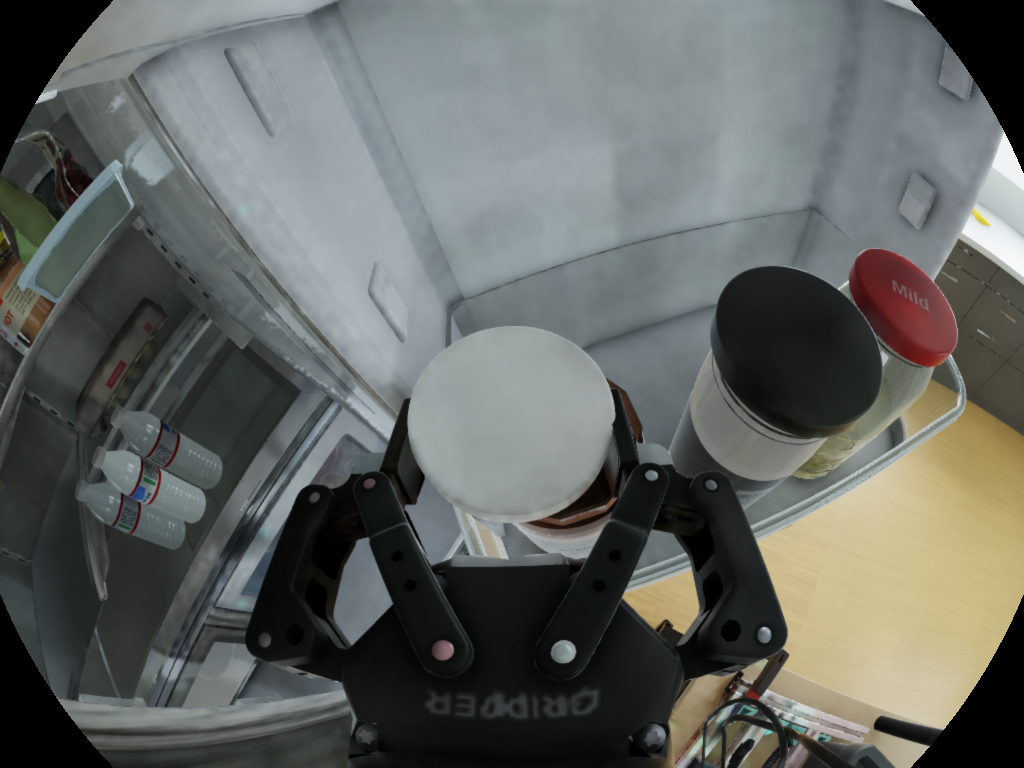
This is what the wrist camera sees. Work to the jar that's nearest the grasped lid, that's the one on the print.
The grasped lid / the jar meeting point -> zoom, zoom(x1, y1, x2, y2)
zoom(340, 270, 720, 650)
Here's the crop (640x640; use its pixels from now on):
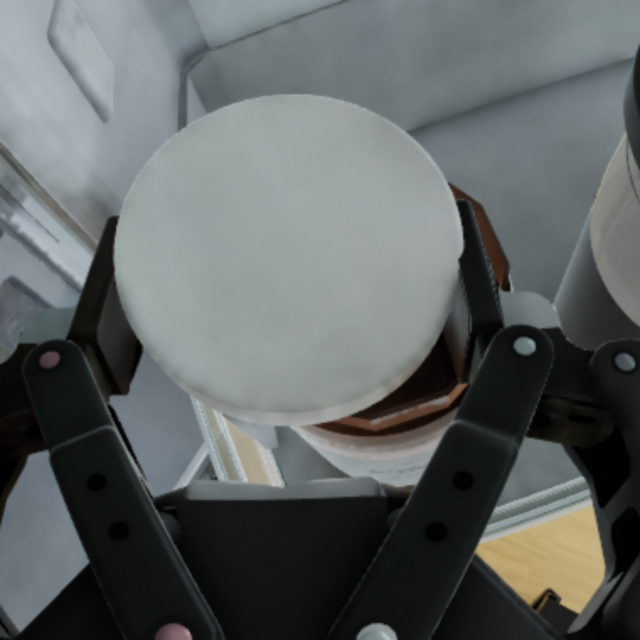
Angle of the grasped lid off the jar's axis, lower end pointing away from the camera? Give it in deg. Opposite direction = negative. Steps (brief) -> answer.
If it were straight, the grasped lid would be seen about 28° from end-on
It's seen about 24° from end-on
Its back end leans 28 - 24 = 4° toward the camera, so its lower end points away from the camera
=> 4
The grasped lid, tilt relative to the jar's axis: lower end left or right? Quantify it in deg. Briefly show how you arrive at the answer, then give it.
Lower end at [290, 263]
10 mm back along its center line: [287, 244]
If it were straight, that would be at [280, 243]
The difference has a component of 6.6 px right
At about 4.71 px/mm, that's 6.6 / 4.71 = 1.4 mm
Its back end leans asin(1.4 / 10) = 8° that way, so its lower end points left
=> Left, 8 degrees
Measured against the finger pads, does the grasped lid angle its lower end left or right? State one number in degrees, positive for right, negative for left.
0
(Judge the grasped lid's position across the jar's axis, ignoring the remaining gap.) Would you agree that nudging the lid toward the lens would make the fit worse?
No
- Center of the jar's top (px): [367, 278]
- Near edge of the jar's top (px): [419, 408]
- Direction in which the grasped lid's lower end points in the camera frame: [0.05, 0.50, 0.86]
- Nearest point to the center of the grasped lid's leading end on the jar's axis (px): [362, 262]
